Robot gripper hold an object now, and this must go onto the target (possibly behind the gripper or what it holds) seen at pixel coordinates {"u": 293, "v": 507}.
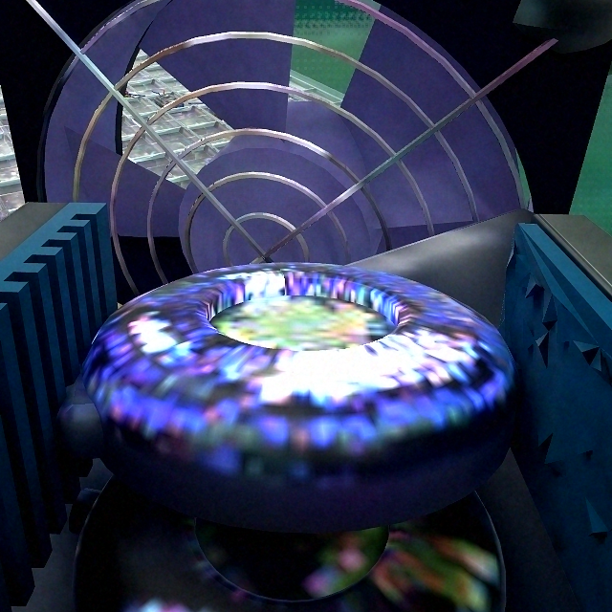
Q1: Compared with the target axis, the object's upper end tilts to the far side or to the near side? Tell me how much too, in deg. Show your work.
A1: If it were straight, the object would be seen about 48° from end-on
It's seen about 60° from end-on
Its upper end leans 60 - 48 = 12° to the far side, so its leading end points to the near side
So: 12° to the far side
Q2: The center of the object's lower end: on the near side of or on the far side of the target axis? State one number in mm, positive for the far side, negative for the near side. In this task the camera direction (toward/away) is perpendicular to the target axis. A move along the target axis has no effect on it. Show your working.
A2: Leading end at (300, 407), target at (293, 507)
Gap along the axis ≈ 4.9 mm
Pushed straight on, it lands at (298, 439)
Its miss has a component of 67.6 px to the far side
Scale that way ≈ 6.97 px/mm
Offset = 67.6 / 6.97 = 9.7 mm
So: 9.7
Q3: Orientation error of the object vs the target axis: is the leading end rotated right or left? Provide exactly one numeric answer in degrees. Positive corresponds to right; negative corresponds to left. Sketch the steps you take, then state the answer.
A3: Leading end at (300, 407)
10 mm back along its center line: (302, 324)
If it were straight, that would be at (303, 335)
The difference has a component of 1.4 px left
At about 9.61 px/mm, that's 1.4 / 9.61 = 0.1 mm
Its upper end leans asin(0.1 / 10) = 1° that way, so its leading end points right
So: 1
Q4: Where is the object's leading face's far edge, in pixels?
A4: (304, 328)
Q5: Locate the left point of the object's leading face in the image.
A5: (97, 401)
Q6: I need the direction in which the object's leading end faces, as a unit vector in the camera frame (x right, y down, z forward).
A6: [-0.03, 0.93, 0.36]
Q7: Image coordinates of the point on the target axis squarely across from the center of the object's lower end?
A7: (294, 474)
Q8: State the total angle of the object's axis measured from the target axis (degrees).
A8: 13
